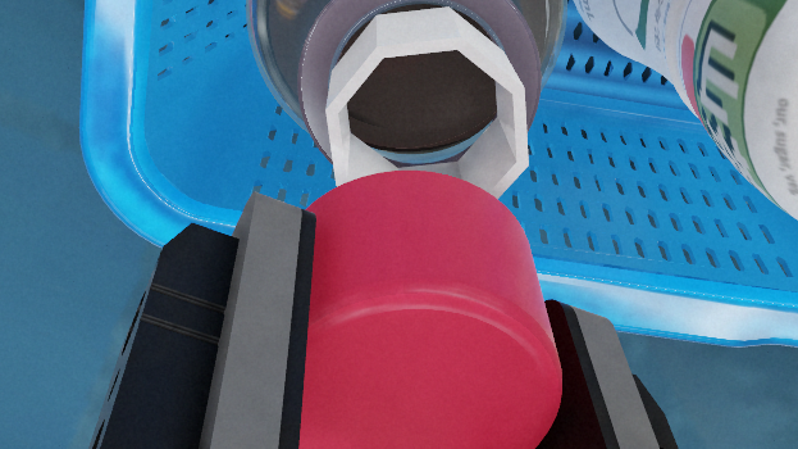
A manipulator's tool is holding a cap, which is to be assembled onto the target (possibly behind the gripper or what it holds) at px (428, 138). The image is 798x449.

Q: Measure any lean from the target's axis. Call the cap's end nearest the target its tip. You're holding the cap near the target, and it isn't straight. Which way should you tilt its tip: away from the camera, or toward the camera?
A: away
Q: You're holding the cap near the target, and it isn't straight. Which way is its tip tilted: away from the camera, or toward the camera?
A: toward
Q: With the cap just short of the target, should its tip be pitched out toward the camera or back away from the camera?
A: Back away from the camera
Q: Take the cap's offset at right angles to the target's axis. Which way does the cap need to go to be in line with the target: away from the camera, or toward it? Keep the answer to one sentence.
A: It needs to go toward the camera.
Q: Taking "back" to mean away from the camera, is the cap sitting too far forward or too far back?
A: too far back
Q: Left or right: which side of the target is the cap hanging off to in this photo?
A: left
